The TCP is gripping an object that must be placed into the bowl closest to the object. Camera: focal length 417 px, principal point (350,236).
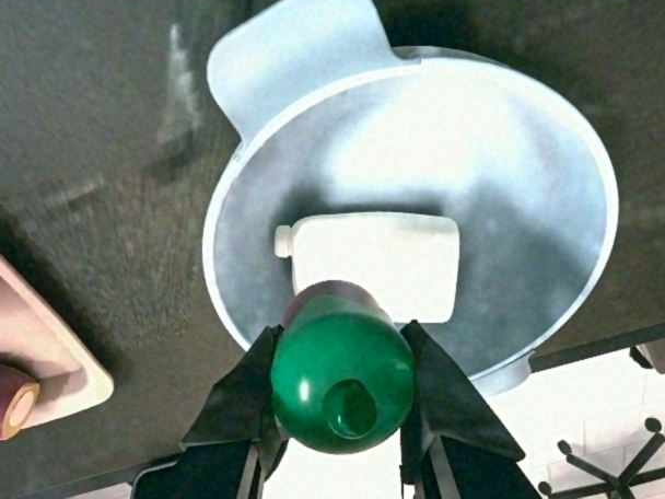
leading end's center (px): (333,328)
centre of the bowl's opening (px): (413,273)
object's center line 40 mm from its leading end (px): (351,422)
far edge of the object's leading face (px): (345,373)
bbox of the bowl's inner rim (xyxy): [214, 73, 608, 391]
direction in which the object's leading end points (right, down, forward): [-0.11, -0.19, 0.97]

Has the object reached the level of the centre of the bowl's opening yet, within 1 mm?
no
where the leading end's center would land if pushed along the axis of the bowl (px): (330,286)
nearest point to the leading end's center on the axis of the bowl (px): (426,314)

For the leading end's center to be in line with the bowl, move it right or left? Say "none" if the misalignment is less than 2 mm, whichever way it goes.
right

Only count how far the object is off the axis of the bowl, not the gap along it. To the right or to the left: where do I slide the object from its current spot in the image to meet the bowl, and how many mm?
To the right, 25 mm

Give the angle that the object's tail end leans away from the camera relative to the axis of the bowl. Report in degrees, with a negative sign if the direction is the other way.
-23

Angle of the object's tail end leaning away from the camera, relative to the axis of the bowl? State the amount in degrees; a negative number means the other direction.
-23

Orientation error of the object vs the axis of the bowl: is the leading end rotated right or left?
left
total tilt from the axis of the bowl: 23°
